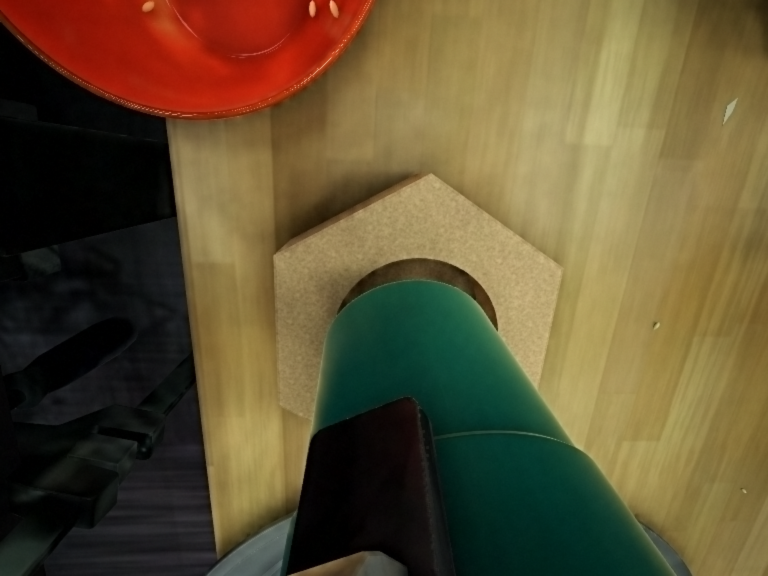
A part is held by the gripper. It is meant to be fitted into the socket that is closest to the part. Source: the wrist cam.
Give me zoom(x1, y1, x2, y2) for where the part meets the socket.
zoom(200, 106, 670, 576)
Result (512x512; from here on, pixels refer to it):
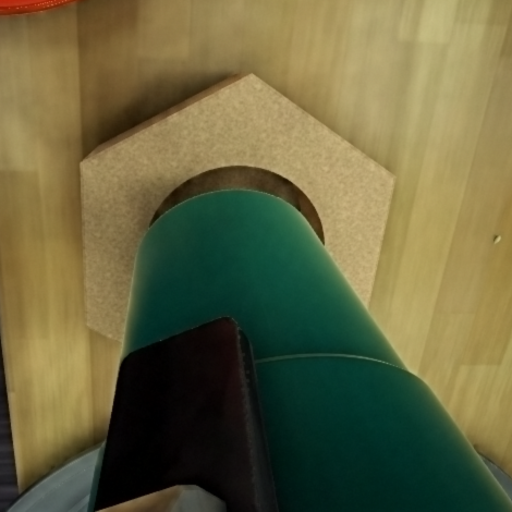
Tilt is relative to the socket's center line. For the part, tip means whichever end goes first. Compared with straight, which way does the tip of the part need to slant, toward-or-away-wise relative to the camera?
Away from the camera
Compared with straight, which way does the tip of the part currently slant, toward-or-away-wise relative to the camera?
Toward the camera
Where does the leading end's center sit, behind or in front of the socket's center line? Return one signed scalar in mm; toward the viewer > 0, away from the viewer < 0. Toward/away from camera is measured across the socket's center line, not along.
+5
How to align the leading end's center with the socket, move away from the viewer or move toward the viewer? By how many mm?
Away, 5 mm
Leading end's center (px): (224, 258)
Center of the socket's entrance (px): (235, 254)
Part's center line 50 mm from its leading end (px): (260, 412)
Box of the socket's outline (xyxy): [144, 165, 324, 332]
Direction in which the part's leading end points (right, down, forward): [-0.11, -0.58, 0.81]
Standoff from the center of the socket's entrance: 10 mm
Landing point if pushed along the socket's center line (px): (221, 245)
